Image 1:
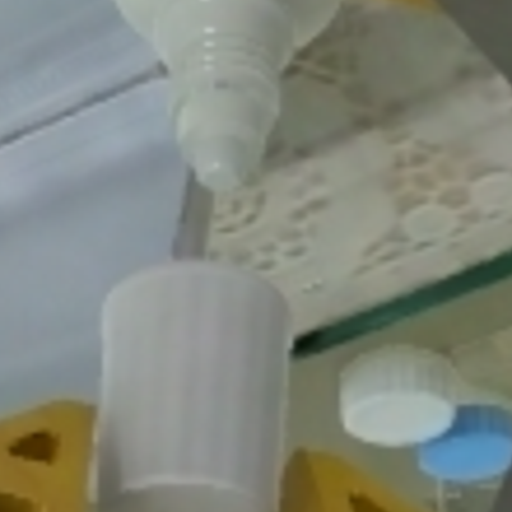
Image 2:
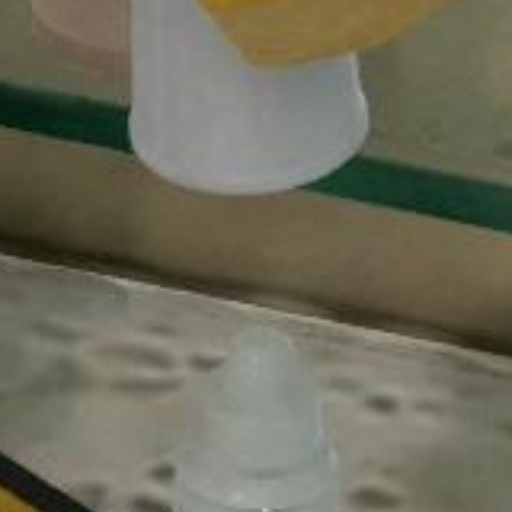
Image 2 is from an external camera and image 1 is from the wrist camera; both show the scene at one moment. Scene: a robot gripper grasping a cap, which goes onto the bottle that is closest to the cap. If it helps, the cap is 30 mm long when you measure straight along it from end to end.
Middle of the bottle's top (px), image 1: (220, 180)
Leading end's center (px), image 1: (198, 322)
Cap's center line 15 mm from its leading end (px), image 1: (192, 418)
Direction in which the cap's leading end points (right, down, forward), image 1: [0.05, -0.68, 0.73]
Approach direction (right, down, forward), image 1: [0.06, -0.75, 0.66]
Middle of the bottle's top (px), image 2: (262, 337)
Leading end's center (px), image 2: (249, 130)
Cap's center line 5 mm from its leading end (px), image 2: (246, 89)
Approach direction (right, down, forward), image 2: [-0.08, 0.83, 0.56]
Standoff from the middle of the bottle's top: 28 mm
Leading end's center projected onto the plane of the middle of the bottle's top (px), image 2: (241, 355)
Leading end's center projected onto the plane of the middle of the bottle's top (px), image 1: (207, 163)
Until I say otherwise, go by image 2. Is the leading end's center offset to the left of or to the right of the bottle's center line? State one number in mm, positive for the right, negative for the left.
-2
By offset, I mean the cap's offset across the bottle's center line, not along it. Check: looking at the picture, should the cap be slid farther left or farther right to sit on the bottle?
Farther right
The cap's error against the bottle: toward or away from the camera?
Toward
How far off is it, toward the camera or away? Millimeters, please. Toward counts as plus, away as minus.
+4 mm
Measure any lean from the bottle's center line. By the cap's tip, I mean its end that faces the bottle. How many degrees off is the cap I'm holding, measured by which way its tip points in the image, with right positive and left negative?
5°
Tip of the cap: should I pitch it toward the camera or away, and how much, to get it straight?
Toward, 3°
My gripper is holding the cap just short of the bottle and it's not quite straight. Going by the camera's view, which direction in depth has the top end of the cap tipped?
Toward the camera
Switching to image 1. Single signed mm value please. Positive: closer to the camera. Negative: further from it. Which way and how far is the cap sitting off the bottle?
4
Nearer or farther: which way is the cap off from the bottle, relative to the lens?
Nearer
